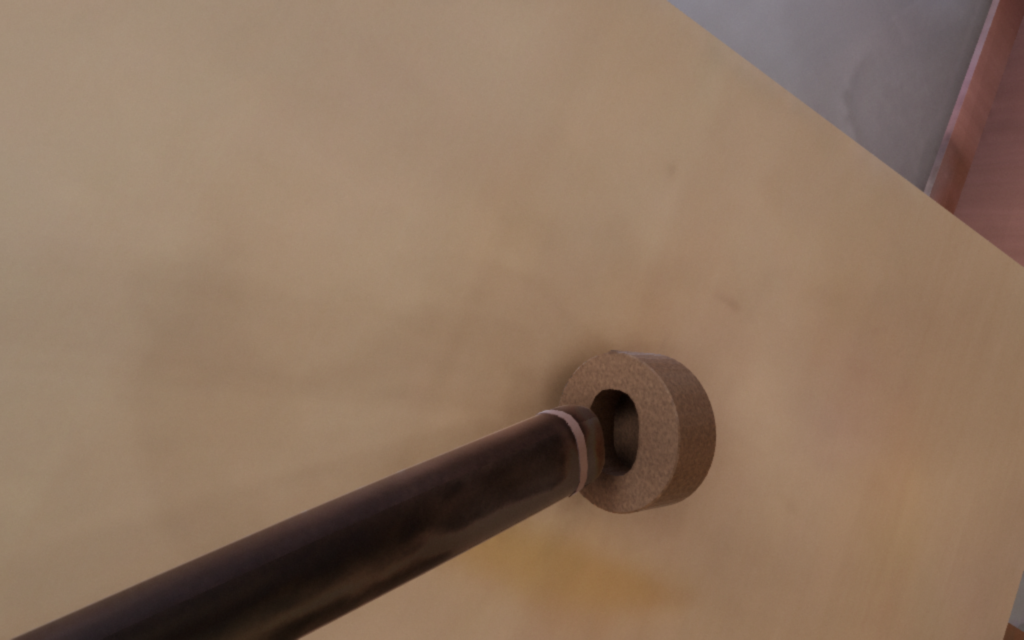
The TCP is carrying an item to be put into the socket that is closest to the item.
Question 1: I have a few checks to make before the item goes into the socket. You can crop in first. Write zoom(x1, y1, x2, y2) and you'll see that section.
zoom(270, 160, 750, 640)
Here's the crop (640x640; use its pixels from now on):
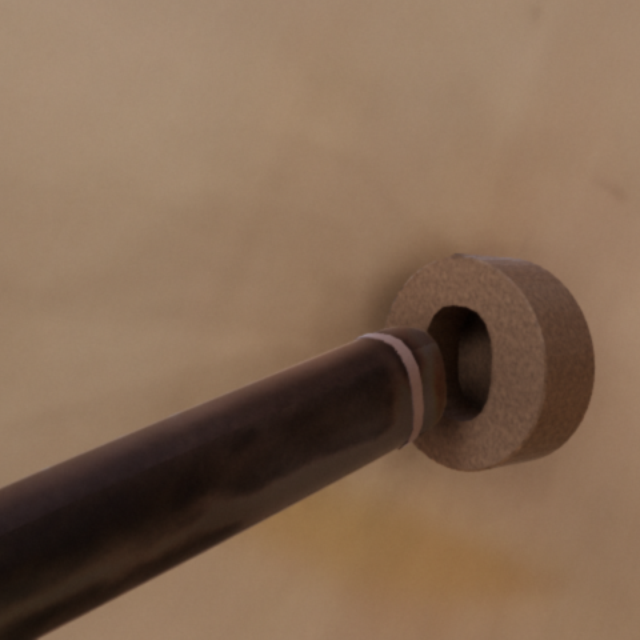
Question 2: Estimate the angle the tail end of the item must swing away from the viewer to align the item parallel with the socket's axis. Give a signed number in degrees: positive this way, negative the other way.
4
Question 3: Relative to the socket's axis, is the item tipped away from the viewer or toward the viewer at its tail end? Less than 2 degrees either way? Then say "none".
Toward
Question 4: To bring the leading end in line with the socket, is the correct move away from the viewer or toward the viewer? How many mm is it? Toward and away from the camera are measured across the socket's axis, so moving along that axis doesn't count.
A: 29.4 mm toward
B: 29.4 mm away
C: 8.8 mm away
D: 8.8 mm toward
D
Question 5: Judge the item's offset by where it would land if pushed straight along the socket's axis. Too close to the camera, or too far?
Too far.
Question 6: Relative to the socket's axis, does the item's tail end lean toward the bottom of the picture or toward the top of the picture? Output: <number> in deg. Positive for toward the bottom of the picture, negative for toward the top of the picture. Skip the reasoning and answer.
13
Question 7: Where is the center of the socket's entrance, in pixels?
[456, 362]
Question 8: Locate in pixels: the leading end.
[418, 374]
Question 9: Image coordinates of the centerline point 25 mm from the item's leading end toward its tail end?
[364, 400]
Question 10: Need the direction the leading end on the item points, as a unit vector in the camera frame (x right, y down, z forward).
[0.65, -0.16, 0.74]
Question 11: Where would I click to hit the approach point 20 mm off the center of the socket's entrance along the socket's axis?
[409, 366]
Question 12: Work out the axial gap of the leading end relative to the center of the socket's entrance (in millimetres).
7.2
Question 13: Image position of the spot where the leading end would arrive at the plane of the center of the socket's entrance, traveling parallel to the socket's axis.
[434, 372]
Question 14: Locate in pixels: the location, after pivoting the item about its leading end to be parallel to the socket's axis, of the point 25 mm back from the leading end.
[356, 379]
